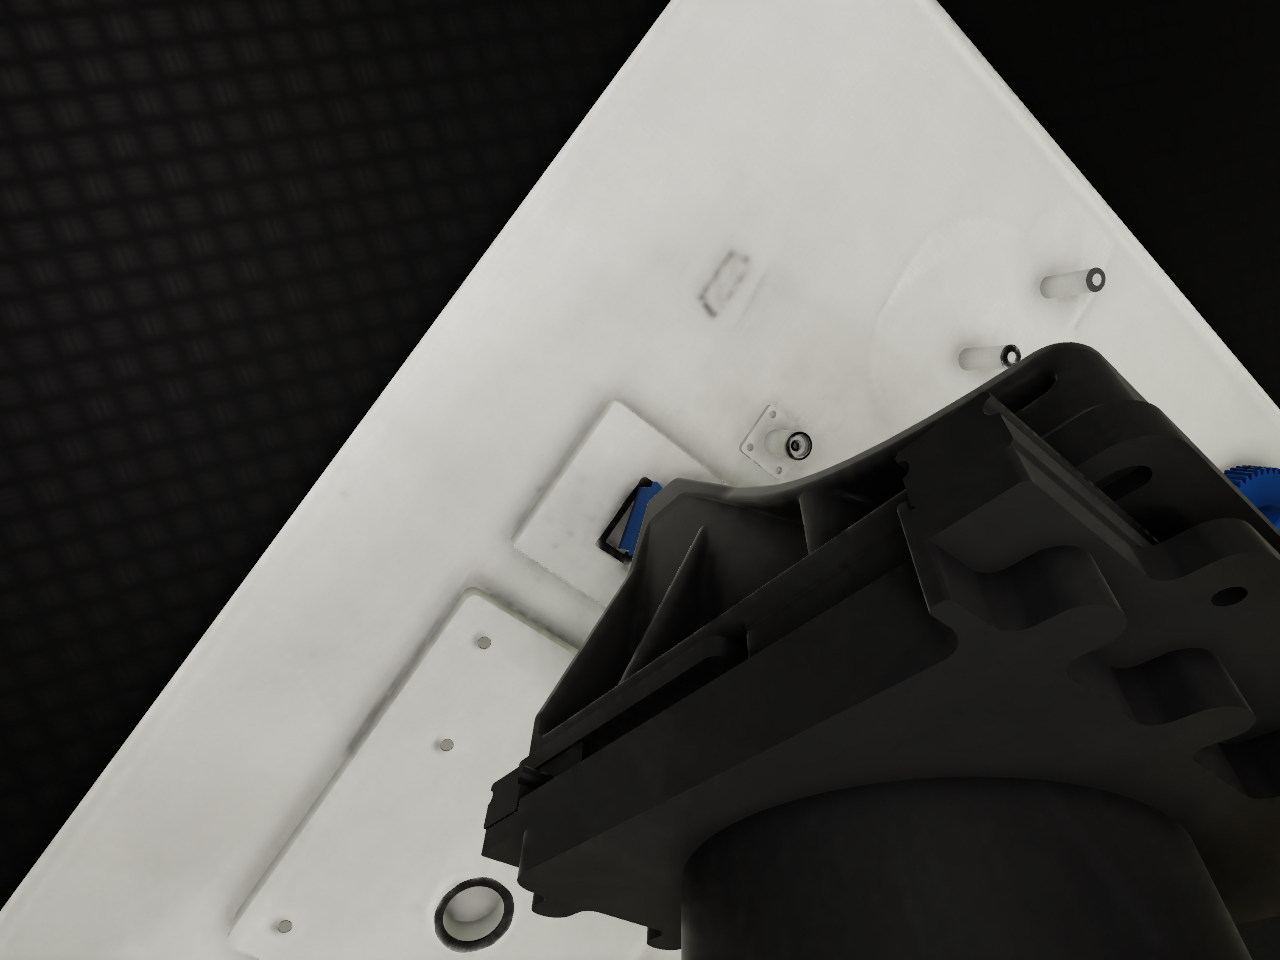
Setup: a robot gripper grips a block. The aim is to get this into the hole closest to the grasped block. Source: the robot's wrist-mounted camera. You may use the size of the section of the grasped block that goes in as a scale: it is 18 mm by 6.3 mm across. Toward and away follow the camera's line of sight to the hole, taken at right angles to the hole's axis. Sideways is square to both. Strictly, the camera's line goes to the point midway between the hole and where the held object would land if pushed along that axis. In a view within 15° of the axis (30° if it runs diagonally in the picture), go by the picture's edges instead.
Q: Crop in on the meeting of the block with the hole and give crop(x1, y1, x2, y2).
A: crop(550, 430, 700, 580)
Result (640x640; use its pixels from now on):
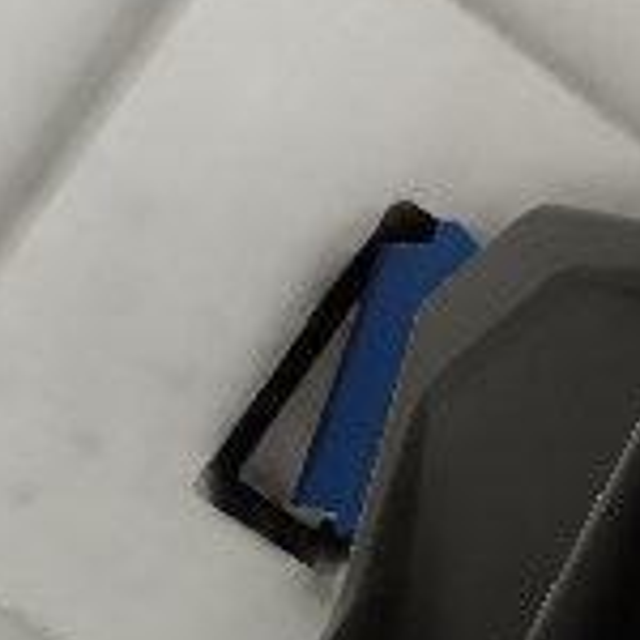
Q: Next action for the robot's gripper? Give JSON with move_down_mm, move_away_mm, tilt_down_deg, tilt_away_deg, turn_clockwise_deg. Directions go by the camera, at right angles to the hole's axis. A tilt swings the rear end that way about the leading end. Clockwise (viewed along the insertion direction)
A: {"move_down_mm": 0.5, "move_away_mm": 0.5, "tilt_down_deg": 10, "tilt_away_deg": -5, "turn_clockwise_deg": 13}
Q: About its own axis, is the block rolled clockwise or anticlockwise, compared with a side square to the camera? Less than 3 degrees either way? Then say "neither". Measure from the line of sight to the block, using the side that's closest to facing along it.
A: clockwise
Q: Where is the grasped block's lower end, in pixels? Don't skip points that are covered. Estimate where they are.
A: (376, 388)
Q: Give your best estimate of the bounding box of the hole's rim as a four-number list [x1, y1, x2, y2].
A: [233, 238, 482, 534]
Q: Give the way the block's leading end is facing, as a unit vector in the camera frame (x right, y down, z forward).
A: [-0.44, -0.01, 0.90]
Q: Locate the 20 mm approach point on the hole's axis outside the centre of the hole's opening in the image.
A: (452, 443)
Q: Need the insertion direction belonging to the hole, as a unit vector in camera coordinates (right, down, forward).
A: [-0.29, -0.12, 0.95]
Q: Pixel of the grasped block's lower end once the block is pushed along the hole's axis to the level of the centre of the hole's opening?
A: (356, 376)
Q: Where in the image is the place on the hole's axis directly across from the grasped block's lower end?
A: (379, 398)
